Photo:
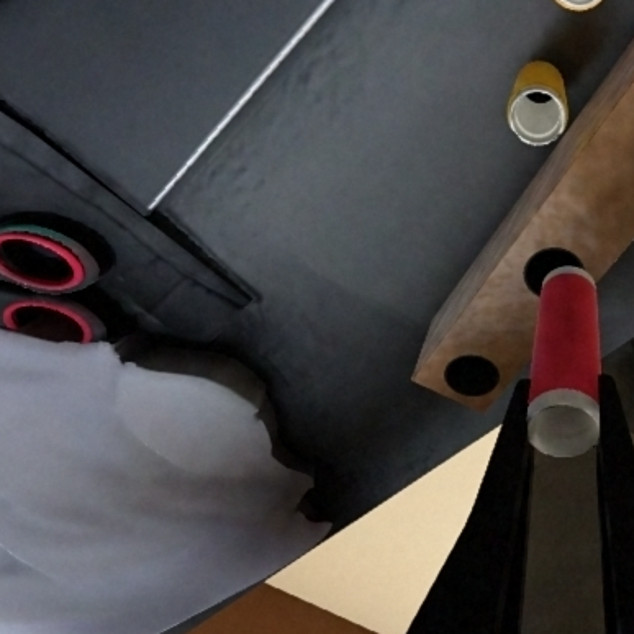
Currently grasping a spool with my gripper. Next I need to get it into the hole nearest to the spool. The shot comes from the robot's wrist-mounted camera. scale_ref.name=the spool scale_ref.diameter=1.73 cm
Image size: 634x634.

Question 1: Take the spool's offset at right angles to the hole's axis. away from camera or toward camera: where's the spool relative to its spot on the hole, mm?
toward camera, 13 mm
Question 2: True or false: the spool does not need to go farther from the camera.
False
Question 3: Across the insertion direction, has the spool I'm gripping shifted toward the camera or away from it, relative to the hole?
It has shifted toward the camera.
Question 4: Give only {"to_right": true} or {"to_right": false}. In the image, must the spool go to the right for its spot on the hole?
{"to_right": false}
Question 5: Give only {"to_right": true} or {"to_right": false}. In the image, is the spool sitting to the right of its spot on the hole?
{"to_right": true}
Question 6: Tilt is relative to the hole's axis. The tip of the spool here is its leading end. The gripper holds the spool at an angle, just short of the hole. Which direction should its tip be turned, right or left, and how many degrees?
Left, 3 degrees
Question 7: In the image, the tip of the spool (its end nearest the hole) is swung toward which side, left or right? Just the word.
right
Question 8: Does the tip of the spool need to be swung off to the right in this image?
No.
